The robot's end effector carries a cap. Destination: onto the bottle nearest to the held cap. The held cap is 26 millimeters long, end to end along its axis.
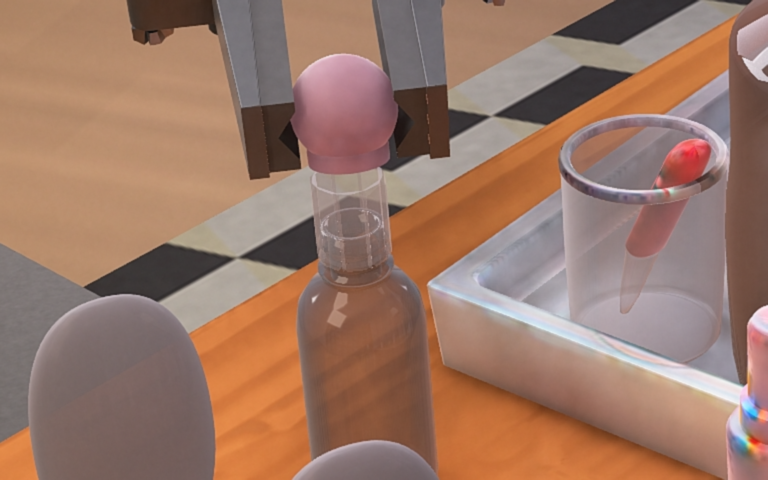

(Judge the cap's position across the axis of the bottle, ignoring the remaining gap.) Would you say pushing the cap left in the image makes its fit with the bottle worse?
No
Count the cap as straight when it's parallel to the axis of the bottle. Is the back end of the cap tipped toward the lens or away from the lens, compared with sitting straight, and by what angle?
Away from the lens, 10°
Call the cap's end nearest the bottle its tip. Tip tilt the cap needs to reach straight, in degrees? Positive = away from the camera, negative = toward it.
+10°
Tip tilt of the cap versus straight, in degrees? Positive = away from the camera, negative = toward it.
-10°
